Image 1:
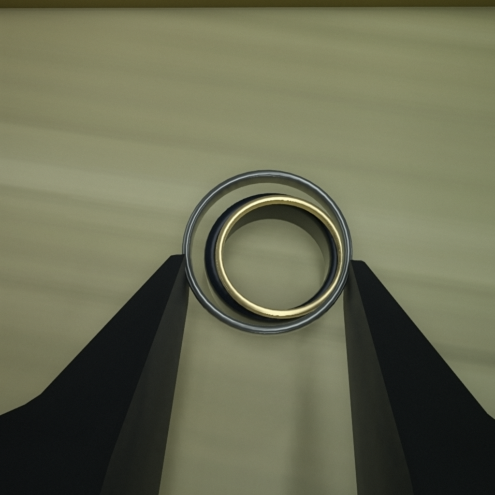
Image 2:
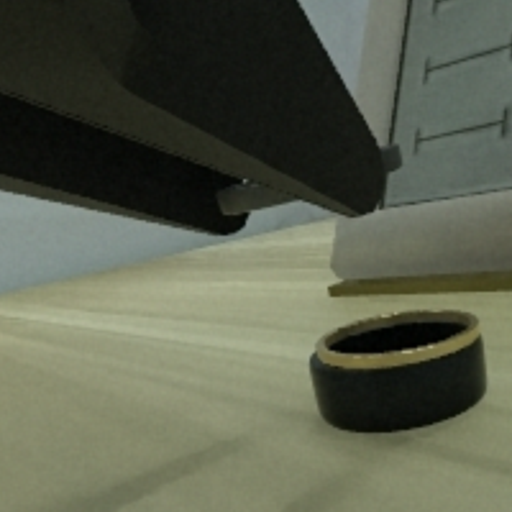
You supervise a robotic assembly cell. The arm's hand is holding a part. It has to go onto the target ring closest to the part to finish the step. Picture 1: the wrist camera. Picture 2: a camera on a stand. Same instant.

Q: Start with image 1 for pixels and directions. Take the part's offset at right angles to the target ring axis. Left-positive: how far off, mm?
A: 2.0 mm
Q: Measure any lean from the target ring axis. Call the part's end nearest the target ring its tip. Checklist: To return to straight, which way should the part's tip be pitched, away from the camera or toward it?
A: The tip should be pitched 5.7° toward the camera.
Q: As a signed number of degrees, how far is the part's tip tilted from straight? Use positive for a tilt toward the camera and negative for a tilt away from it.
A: -5.7°
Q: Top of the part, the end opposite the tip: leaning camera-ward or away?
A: Camera-ward
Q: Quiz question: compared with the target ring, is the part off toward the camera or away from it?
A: Toward it
